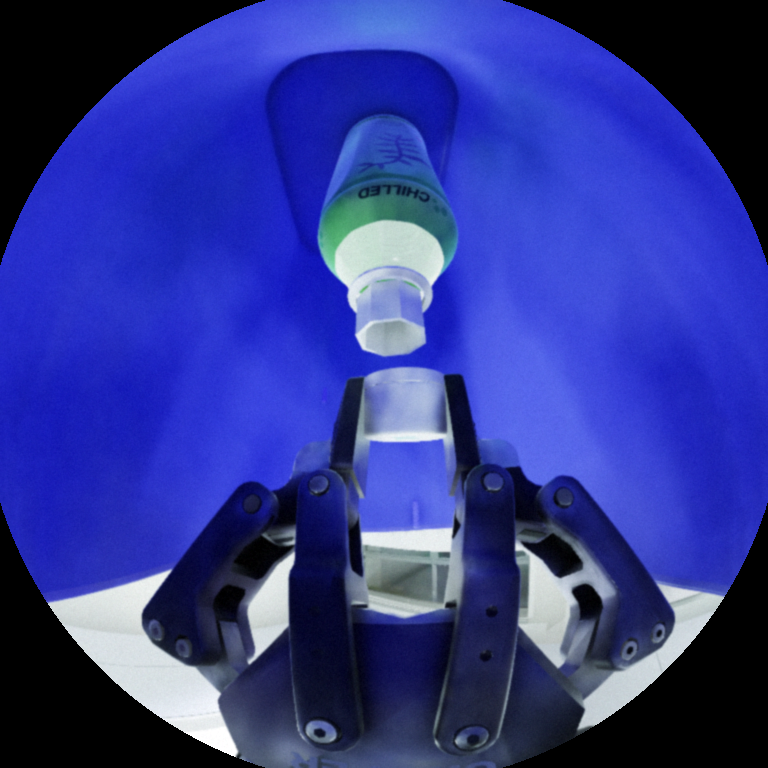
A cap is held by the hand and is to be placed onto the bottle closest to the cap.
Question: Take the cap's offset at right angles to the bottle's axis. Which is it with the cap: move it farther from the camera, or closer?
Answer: Move it closer to the camera, 11 mm.
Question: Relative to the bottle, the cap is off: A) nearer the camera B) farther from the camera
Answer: B
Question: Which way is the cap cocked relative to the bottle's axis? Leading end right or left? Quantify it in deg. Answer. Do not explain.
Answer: 1 degree right
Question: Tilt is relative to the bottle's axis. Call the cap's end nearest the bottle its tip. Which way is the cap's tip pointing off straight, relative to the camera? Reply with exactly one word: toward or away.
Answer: toward
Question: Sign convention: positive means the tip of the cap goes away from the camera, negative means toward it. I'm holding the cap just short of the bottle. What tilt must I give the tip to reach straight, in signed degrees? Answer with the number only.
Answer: 6
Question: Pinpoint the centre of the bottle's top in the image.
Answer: (391, 339)
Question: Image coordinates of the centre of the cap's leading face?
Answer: (404, 380)
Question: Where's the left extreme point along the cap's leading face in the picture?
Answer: (363, 381)
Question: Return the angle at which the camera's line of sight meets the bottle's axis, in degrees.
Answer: 57
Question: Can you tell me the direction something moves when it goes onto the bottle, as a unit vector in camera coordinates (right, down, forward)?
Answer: [-0.01, -0.92, 0.40]
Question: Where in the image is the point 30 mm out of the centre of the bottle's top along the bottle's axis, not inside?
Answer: (394, 424)
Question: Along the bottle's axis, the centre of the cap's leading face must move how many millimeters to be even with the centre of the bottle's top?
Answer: 11 mm
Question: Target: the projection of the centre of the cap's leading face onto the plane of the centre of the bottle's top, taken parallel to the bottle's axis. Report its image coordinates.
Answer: (403, 354)
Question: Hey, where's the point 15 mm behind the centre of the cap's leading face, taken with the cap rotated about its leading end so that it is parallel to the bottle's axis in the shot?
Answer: (406, 420)
